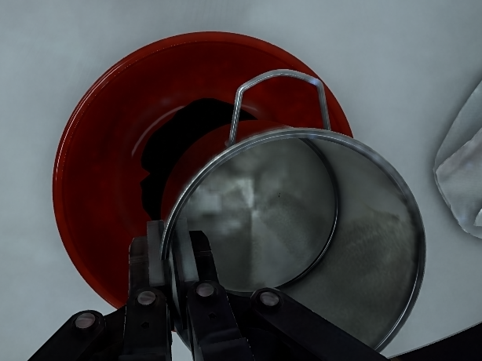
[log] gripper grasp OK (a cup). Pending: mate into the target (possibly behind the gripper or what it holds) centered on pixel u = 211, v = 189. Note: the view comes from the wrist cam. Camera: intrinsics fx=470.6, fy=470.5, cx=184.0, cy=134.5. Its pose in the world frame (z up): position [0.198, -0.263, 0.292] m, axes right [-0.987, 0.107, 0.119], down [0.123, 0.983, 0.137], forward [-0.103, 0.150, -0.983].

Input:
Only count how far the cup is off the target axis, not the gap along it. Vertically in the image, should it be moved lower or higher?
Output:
Higher

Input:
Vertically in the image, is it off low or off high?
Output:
Low

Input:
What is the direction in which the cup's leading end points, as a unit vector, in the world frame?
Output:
[-0.03, 0.02, -1.00]

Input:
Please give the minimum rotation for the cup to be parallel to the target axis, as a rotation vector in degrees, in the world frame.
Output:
[-1, -2, 0]

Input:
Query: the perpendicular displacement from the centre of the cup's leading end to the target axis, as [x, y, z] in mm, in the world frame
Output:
[16.1, -8.2, 0.0]

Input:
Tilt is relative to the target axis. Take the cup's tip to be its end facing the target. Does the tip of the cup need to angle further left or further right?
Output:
Further left

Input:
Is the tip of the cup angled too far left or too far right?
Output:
Too far right

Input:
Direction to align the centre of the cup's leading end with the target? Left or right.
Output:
left

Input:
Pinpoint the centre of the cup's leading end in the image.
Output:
(251, 210)

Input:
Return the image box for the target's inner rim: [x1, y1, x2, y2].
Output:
[62, 41, 349, 325]

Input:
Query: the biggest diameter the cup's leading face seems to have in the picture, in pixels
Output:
181

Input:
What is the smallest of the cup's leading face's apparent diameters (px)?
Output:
172

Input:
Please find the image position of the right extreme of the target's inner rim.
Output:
(351, 185)

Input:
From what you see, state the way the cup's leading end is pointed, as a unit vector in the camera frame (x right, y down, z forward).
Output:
[-0.09, -0.13, 0.99]

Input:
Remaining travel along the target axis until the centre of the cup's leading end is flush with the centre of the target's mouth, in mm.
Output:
17.6 mm

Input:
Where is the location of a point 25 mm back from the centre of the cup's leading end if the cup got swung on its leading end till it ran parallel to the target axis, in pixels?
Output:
(266, 227)

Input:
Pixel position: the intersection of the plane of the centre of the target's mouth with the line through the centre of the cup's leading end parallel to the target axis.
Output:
(243, 200)

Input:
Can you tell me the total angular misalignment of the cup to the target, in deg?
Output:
2
